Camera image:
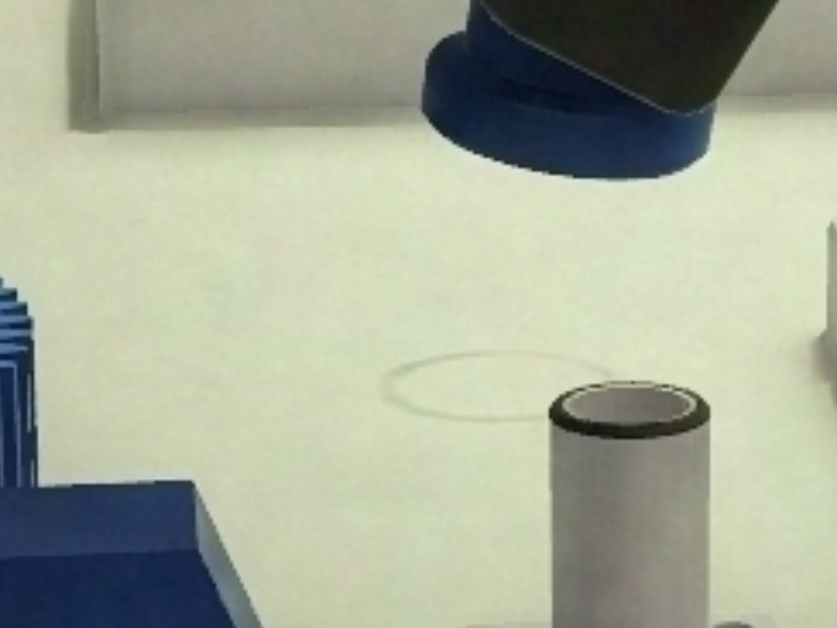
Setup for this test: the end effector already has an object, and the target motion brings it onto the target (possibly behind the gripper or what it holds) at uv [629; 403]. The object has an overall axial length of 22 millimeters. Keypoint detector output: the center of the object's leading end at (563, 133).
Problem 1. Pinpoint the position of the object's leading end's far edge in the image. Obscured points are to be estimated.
(565, 90)
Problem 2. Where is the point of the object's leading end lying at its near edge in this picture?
(561, 179)
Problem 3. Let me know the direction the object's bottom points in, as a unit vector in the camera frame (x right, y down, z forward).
[-0.15, 0.93, 0.34]
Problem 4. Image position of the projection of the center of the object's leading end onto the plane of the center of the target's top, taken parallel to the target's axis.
(565, 415)
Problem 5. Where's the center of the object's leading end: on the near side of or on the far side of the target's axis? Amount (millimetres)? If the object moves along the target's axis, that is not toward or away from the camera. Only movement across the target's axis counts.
near side, 1.9 mm
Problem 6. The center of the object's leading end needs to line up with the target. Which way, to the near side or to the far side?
far side
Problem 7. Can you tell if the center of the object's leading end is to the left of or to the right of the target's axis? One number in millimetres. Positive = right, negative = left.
-3.3
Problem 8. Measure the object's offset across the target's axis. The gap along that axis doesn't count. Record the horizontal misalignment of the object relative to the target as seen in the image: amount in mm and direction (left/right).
3.3 mm left
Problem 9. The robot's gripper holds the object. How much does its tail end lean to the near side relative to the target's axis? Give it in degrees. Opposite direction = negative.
4
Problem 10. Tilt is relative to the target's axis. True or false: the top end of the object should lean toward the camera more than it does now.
False
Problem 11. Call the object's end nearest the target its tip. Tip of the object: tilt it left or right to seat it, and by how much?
Right by 9°
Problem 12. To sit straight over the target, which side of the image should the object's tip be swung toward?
Right
